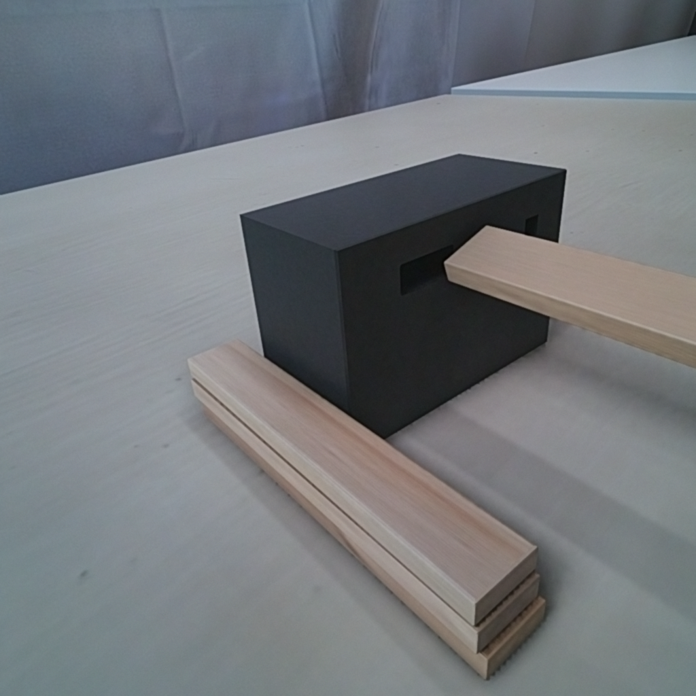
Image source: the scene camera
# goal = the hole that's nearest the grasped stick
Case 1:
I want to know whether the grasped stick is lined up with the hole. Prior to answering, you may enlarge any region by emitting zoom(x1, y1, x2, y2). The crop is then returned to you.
zoom(266, 70, 696, 500)
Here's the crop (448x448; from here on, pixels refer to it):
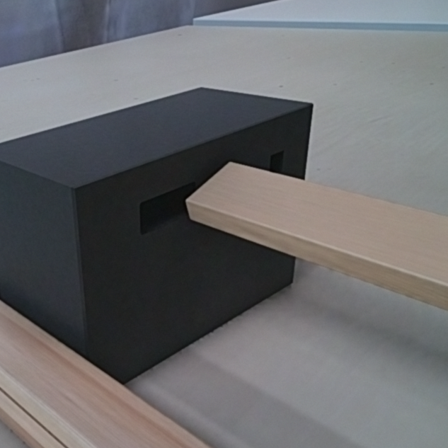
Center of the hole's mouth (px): x=168, y=208
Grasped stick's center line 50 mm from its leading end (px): x=414, y=251
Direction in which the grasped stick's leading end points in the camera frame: [-0.62, -0.35, 0.70]
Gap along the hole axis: 3 mm
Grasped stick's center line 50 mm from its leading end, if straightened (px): x=414, y=251
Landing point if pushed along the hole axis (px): x=201, y=187
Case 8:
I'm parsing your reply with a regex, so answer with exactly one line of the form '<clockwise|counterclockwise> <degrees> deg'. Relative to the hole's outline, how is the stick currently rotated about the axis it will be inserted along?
counterclockwise 19 deg
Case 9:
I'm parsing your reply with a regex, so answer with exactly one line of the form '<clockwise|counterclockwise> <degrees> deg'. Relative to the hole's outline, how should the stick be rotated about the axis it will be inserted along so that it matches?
clockwise 19 deg
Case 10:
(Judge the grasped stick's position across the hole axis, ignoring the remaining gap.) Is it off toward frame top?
Yes
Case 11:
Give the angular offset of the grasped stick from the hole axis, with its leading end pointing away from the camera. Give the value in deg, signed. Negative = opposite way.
0
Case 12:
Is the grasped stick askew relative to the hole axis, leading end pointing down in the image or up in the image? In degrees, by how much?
0°
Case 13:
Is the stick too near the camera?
No
